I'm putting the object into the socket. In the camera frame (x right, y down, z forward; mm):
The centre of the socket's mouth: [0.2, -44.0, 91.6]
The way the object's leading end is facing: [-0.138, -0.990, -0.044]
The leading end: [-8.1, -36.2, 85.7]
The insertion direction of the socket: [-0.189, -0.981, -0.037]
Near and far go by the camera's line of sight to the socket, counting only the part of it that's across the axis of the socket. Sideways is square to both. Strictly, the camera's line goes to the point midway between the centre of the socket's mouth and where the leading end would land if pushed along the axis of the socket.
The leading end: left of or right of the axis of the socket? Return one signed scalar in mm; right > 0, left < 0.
-9.4
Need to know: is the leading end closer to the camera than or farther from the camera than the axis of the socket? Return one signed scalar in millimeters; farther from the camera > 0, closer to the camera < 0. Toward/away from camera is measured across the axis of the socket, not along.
-6.6
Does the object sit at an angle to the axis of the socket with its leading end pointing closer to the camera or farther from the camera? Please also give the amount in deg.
0°
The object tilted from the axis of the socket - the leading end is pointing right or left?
right
